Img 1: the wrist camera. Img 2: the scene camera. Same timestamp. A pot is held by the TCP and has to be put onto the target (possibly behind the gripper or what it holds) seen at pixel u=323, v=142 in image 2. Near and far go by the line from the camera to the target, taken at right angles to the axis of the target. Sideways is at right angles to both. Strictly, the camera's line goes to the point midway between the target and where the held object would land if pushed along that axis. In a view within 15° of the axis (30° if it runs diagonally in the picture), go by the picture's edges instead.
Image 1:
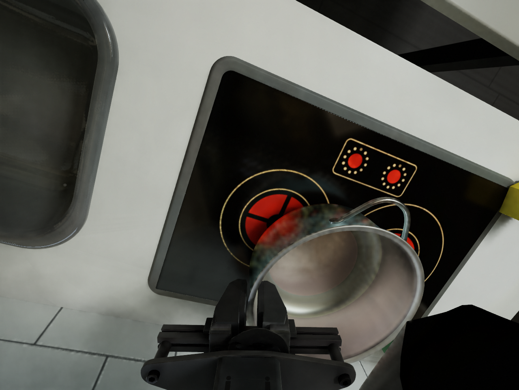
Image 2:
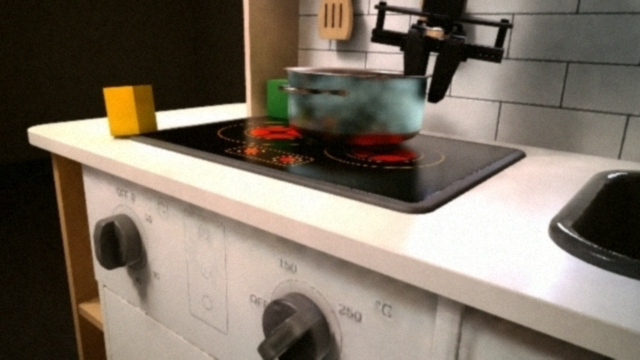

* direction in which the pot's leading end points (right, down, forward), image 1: [-0.12, -0.38, 0.92]
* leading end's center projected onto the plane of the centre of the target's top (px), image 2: (353, 141)
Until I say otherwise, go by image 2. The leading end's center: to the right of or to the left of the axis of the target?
right
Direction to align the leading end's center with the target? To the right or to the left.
left
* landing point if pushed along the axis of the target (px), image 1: (311, 255)
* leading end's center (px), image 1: (313, 259)
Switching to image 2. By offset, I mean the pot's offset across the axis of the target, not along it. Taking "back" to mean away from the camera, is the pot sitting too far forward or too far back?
too far back
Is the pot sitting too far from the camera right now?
Yes
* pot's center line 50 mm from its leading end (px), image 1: (336, 303)
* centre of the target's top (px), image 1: (338, 238)
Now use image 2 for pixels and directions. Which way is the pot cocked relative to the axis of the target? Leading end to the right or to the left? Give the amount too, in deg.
left, 1°
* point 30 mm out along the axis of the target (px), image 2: (324, 106)
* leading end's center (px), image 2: (353, 134)
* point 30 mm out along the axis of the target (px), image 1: (354, 258)
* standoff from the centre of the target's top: 5.5 mm
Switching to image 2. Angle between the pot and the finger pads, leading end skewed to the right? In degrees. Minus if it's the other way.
7
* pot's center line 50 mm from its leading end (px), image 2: (357, 74)
